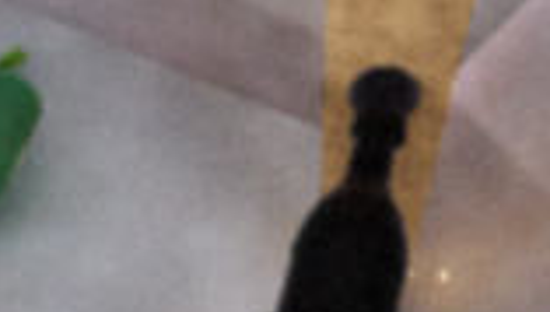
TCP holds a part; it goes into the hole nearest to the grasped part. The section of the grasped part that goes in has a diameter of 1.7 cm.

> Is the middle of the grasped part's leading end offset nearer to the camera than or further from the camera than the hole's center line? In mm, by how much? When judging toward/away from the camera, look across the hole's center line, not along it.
0 mm
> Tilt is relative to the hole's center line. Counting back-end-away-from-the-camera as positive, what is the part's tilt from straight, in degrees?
14 degrees
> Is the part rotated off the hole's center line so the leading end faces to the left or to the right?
Right
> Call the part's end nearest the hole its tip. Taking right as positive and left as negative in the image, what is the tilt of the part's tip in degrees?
6°
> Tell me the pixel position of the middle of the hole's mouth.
(383, 95)
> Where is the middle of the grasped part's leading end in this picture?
(380, 120)
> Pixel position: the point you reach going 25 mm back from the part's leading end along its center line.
(364, 190)
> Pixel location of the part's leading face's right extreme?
(409, 124)
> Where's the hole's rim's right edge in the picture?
(416, 96)
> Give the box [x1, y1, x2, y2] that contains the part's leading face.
[352, 103, 409, 137]
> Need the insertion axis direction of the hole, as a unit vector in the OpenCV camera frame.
[0.24, -0.76, 0.61]
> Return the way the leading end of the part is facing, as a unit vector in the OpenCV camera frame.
[0.29, -0.88, 0.38]
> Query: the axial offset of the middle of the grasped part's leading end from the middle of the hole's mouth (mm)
13 mm
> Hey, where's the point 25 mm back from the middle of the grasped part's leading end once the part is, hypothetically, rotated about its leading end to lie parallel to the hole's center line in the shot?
(374, 179)
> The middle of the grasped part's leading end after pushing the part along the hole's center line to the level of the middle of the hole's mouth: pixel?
(383, 94)
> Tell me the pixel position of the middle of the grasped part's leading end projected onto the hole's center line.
(381, 122)
